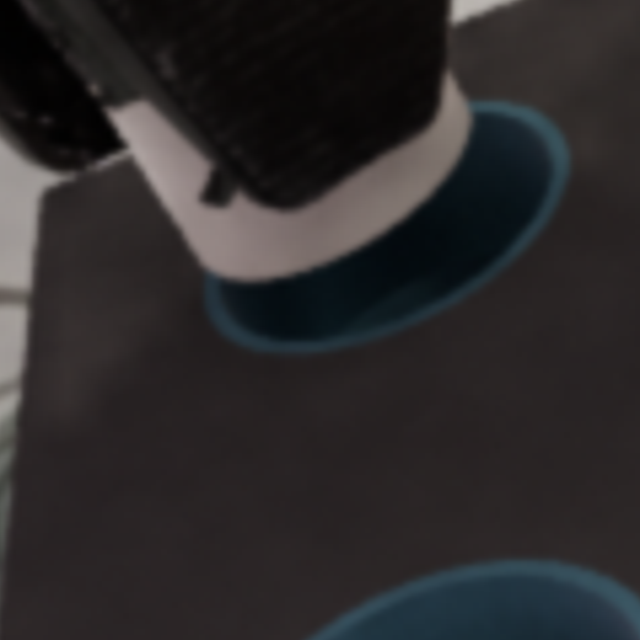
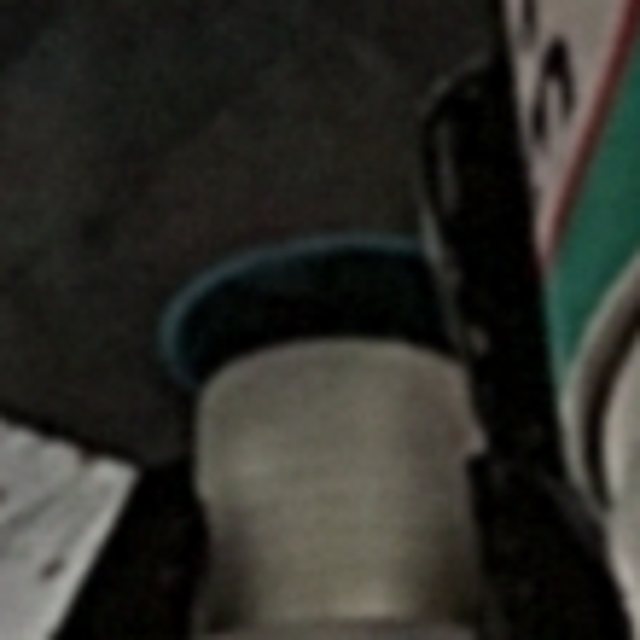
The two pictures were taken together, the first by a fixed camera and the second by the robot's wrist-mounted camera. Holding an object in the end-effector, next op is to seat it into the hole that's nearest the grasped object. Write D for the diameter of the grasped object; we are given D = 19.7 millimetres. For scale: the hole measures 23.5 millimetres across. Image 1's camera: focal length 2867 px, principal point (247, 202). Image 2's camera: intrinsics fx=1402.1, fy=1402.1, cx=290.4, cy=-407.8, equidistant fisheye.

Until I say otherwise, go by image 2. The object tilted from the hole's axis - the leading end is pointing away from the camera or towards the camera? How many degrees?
1° towards

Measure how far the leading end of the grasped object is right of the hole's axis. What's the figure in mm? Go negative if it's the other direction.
-0.3

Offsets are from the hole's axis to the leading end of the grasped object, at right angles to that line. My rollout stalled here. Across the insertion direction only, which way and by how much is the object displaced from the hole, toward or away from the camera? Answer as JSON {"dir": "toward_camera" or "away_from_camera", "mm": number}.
{"dir": "away_from_camera", "mm": 1.8}

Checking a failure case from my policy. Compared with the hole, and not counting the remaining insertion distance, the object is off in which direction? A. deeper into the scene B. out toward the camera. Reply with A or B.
A
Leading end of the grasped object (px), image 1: (332, 181)
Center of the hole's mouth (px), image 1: (383, 222)
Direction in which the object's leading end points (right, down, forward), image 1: [0.47, 0.77, 0.44]
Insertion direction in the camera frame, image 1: [0.42, 0.77, 0.48]
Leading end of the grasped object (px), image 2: (340, 406)
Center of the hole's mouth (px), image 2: (337, 339)
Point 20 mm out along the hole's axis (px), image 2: (361, 583)
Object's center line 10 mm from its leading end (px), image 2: (342, 528)
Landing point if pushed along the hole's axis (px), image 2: (335, 352)
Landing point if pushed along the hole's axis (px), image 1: (362, 238)
